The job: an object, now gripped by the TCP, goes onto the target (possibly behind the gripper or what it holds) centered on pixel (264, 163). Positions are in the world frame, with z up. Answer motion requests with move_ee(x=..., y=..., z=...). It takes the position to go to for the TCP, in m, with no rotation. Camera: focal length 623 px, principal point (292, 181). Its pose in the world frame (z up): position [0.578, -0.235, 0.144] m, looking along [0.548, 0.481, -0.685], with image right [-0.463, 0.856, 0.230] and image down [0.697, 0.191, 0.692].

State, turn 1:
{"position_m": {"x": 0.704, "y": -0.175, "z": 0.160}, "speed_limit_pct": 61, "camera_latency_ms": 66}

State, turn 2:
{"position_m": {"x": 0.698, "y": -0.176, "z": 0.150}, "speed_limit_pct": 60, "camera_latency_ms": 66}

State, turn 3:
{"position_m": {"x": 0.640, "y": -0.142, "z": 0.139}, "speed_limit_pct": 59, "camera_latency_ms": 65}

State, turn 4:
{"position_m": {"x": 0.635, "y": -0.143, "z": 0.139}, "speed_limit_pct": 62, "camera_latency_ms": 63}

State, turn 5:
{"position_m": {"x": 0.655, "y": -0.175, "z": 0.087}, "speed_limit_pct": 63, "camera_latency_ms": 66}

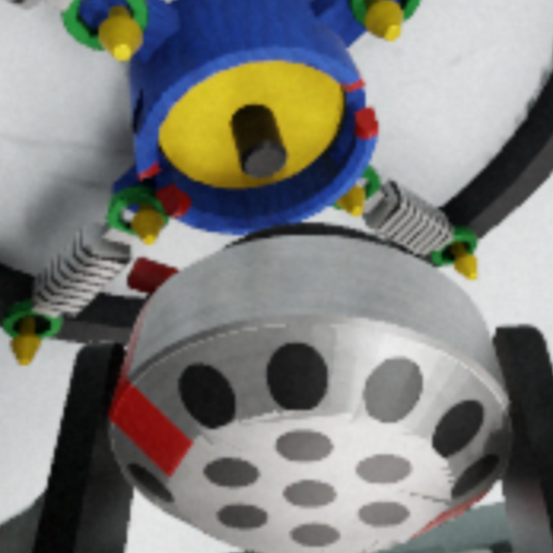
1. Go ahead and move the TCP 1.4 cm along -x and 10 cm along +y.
move_ee(x=0.641, y=-0.075, z=0.087)

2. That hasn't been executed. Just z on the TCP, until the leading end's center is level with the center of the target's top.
move_ee(x=0.655, y=-0.175, z=0.043)
